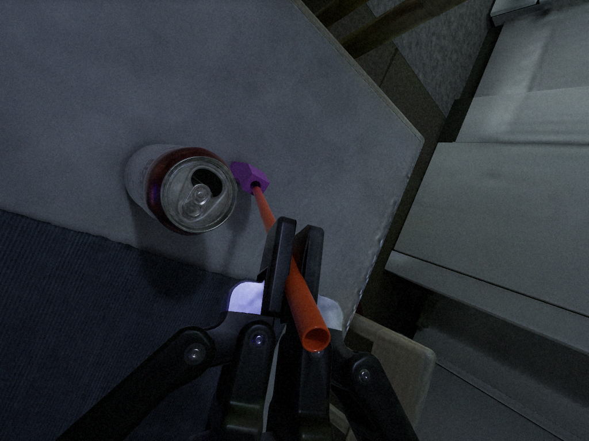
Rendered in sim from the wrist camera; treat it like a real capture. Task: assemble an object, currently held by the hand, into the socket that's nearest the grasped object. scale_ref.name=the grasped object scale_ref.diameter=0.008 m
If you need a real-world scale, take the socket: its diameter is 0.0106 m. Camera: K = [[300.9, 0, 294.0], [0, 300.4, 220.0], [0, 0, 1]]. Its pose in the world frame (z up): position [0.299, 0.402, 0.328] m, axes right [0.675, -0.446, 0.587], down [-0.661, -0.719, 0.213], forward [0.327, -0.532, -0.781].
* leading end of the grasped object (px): (256, 190)
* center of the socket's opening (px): (255, 185)
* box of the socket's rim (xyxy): [250, 180, 260, 190]
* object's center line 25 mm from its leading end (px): (258, 194)
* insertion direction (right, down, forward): [-0.26, -0.46, 0.85]
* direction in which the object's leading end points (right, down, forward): [-0.19, -0.27, 0.95]
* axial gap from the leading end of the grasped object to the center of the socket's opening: 3.7 mm
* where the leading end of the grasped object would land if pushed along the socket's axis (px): (256, 188)
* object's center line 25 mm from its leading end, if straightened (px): (260, 200)
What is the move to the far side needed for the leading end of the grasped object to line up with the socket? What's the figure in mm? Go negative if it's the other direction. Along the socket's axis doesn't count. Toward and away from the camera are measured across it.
-3.1
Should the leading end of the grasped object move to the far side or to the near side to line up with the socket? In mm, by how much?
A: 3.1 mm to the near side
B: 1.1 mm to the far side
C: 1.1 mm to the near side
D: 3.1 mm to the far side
A
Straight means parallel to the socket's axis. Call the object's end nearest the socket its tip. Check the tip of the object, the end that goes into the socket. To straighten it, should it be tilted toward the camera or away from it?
Toward the camera
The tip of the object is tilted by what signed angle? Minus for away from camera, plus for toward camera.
-13°
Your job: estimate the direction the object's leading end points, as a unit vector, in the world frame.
[0.36, -0.23, -0.91]
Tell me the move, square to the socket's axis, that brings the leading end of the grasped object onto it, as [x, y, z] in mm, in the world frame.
[0.9, 2.9, 0.4]
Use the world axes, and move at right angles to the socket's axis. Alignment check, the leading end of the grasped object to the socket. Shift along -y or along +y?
+y
